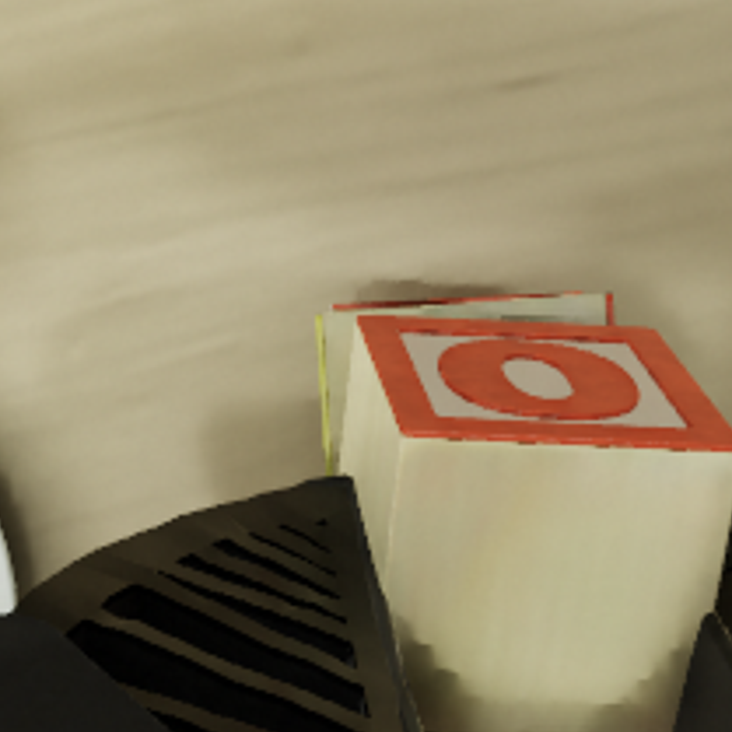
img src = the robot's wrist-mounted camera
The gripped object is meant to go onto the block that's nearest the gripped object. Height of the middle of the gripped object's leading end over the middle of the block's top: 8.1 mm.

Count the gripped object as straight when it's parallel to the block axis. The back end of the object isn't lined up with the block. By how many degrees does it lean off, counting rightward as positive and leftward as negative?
+10°

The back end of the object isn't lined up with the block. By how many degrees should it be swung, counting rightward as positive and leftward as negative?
-10°

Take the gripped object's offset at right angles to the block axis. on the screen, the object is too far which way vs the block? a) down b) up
a

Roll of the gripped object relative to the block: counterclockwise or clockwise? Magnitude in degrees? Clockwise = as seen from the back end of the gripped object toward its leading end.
clockwise, 9°

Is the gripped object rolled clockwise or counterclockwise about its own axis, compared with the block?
clockwise

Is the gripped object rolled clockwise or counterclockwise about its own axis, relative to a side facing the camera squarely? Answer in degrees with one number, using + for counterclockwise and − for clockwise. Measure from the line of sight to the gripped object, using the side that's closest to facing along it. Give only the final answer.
-30

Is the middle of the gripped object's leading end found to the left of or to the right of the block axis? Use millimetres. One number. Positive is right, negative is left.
1

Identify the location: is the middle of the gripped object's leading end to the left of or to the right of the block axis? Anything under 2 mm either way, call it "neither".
neither

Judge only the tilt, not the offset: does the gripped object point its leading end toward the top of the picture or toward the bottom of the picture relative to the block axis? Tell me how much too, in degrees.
up, 21°

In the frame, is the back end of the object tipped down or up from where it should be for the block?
down

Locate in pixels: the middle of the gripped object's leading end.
(484, 462)

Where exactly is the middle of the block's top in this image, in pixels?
(472, 441)

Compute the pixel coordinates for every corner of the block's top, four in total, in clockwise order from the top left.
(318, 314), (612, 293), (630, 572), (336, 586)

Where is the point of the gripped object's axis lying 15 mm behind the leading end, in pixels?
(516, 527)

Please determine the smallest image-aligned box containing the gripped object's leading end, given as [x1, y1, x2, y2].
[324, 313, 655, 603]

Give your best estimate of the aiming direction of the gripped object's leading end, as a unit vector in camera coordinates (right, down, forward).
[0.03, -0.38, 0.92]

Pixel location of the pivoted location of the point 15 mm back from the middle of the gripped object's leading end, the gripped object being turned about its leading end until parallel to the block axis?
(487, 470)

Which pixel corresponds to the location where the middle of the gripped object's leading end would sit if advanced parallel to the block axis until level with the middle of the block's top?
(483, 458)
